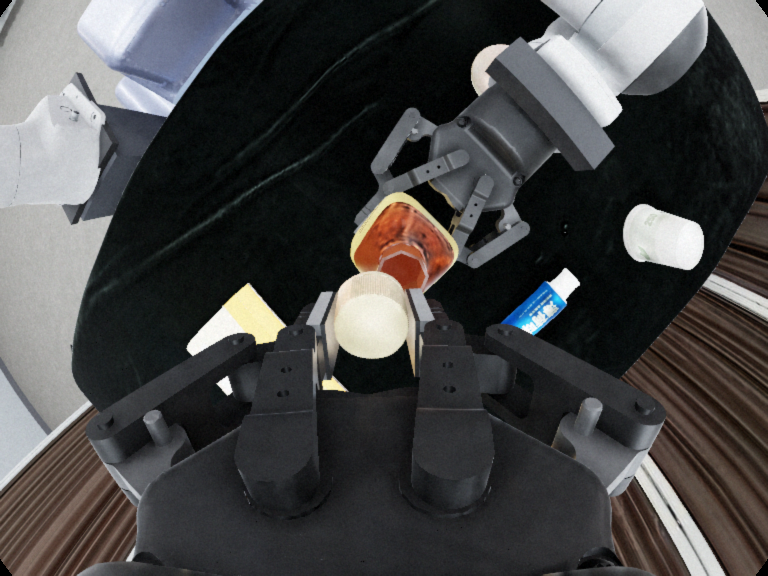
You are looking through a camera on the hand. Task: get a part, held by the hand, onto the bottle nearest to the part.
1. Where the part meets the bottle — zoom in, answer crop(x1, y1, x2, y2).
crop(270, 200, 460, 390)
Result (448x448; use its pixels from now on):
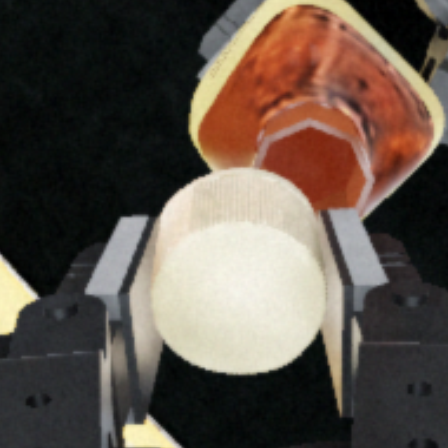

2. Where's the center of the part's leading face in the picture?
(238, 239)

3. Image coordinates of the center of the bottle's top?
(310, 181)

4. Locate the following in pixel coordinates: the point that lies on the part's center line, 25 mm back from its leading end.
(237, 302)

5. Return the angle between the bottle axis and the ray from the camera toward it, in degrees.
15°

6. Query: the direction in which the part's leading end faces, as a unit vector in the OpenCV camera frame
[-0.03, -0.38, 0.93]

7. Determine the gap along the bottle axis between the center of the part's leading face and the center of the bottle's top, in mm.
3 mm

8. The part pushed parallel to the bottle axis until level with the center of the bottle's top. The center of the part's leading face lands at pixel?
(239, 233)

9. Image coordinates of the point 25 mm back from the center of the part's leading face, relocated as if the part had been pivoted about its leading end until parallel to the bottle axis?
(224, 290)

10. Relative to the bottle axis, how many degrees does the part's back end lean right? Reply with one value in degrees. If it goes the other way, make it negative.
6

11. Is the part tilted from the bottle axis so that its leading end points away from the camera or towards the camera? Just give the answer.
Towards

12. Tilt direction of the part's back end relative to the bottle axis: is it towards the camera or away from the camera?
Away

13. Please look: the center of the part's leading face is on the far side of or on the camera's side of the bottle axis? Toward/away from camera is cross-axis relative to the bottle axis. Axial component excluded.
Far side

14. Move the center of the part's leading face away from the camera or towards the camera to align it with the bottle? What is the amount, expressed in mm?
Towards, 13 mm
